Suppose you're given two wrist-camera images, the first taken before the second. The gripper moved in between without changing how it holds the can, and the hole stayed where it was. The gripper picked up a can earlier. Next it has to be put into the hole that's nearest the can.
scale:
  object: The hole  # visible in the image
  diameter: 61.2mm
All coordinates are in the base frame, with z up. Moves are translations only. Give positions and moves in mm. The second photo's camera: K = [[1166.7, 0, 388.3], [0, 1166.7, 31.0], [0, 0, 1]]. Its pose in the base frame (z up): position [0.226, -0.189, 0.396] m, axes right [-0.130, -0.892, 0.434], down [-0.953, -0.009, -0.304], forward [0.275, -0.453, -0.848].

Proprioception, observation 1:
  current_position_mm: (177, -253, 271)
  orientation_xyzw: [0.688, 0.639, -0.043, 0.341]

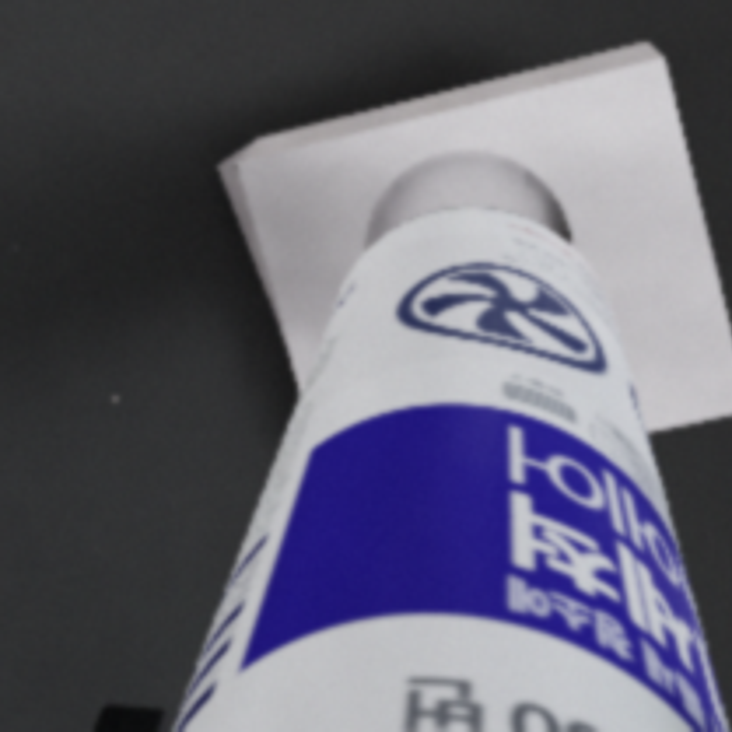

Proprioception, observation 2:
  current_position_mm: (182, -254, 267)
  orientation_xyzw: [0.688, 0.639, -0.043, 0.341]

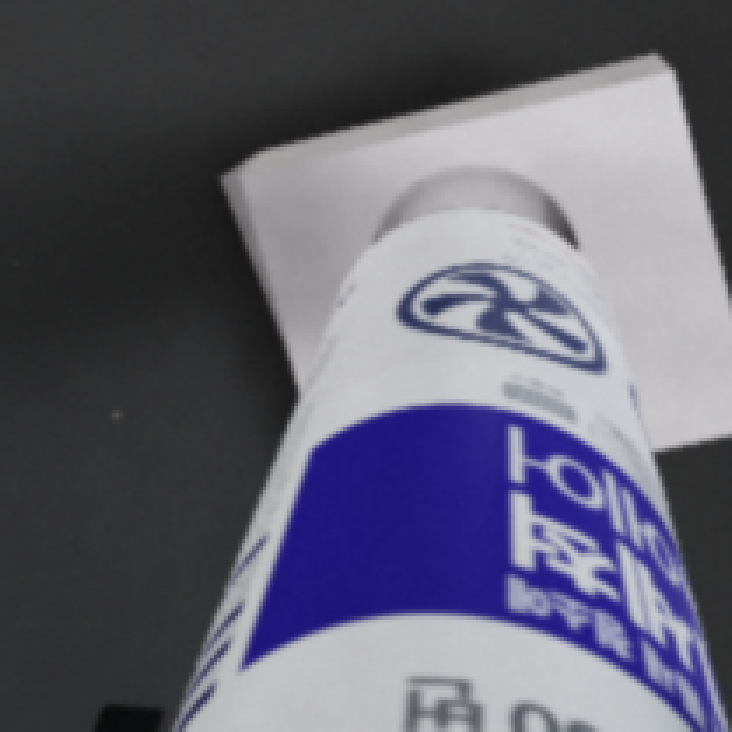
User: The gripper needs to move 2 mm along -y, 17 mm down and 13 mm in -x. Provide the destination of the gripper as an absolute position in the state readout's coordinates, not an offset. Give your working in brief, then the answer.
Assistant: Now at (182, -254, 267)
Move by (-13, -2, -17)
x: 182 - 13 = 169
y: -254 - 2 = -256
z: 267 - 17 = 250
Final answer: (169, -256, 250)
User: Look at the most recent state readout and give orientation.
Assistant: [0.688, 0.639, -0.043, 0.341]
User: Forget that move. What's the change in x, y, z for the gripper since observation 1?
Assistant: (5, -1, -4)
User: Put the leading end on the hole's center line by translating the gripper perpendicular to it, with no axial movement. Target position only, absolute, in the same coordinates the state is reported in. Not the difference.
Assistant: (169, -254, 261)
